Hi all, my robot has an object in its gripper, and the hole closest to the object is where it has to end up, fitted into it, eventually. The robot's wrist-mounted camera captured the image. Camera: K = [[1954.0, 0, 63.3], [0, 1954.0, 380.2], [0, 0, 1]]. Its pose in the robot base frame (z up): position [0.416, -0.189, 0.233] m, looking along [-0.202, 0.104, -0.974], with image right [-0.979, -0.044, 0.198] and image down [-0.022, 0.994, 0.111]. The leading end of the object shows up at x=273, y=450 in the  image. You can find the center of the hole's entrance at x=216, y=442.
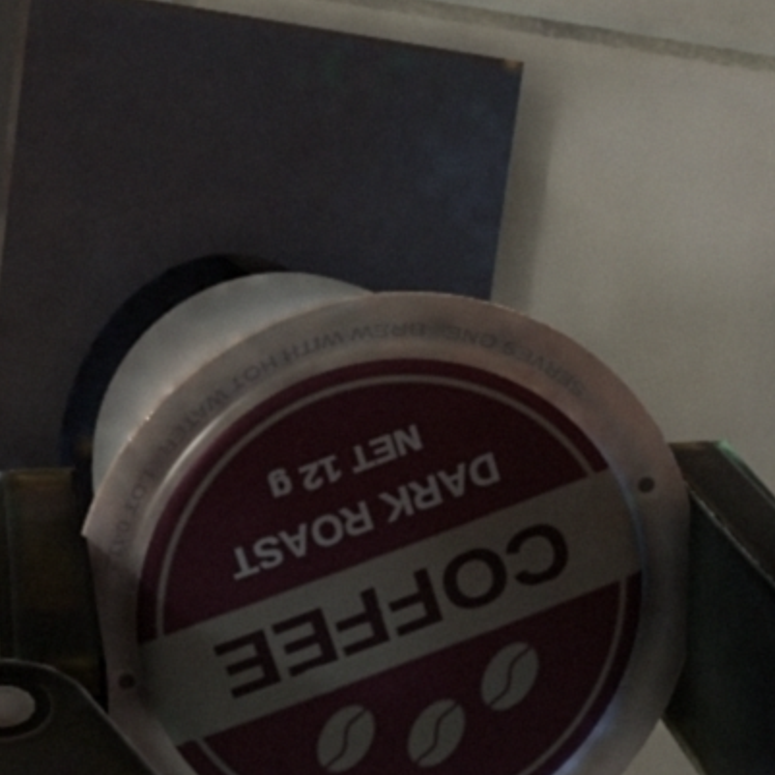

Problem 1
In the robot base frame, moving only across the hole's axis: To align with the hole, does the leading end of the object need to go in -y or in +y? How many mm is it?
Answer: +y, 0.9 mm

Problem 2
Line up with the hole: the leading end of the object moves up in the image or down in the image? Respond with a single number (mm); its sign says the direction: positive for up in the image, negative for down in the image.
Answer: -0.9

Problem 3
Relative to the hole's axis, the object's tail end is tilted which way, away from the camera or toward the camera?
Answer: toward

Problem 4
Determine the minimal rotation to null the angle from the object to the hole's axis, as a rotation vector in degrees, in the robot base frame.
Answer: [4, -27, 3]

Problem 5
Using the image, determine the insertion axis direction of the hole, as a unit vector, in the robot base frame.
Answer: [0.38, -0.06, -0.93]

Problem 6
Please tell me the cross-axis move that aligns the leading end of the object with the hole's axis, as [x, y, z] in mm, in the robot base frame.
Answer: [0.3, 0.9, 0.1]

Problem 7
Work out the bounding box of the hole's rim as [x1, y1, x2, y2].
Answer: [58, 253, 359, 626]

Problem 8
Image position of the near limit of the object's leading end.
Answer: x=108, y=380

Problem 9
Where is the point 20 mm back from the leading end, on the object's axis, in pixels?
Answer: x=317, y=510

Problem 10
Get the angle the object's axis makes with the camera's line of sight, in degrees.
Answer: 20°

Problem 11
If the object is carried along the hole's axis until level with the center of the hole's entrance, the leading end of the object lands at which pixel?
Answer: x=219, y=433
